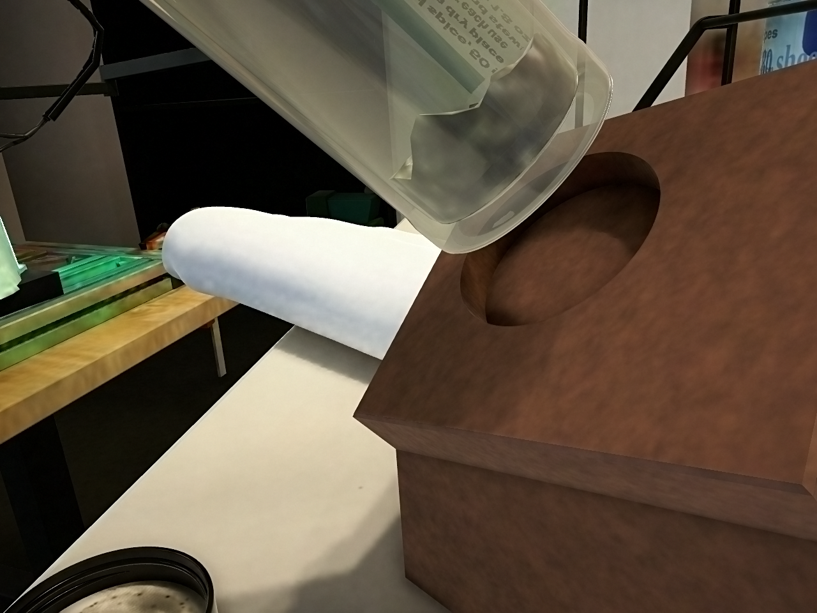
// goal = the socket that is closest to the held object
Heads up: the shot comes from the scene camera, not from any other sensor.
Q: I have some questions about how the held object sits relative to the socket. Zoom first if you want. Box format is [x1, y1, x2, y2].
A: [317, 0, 817, 500]
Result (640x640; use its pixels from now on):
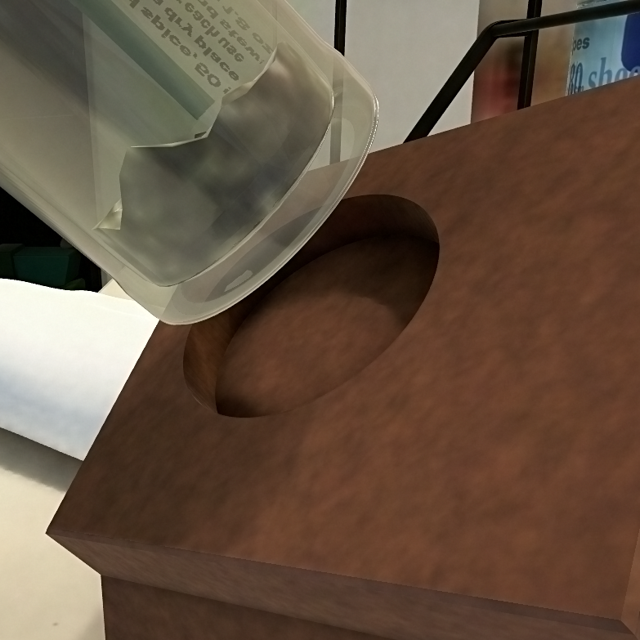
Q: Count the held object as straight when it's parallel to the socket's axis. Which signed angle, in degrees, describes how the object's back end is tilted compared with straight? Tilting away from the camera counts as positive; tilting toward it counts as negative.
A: +8°
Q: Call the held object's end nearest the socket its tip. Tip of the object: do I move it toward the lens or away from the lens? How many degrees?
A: Away from the lens, 8°
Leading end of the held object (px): (261, 210)
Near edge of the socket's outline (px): (355, 375)
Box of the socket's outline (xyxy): [183, 194, 439, 417]
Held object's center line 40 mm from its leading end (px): (70, 33)
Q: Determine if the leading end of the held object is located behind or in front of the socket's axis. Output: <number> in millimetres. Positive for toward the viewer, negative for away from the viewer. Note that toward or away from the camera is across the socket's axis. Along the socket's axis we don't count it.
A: -0.5
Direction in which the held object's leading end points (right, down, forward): [0.75, 0.56, 0.35]
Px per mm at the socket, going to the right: 5.9
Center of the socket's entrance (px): (298, 300)
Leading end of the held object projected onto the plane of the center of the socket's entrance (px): (318, 283)
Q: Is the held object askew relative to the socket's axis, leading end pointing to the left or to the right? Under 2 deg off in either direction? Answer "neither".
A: Right
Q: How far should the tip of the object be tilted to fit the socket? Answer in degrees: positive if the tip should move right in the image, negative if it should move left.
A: -8°
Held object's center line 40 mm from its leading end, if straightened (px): (102, 5)
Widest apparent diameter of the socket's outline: 297 px
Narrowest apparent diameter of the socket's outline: 164 px
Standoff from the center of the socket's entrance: 18.1 mm
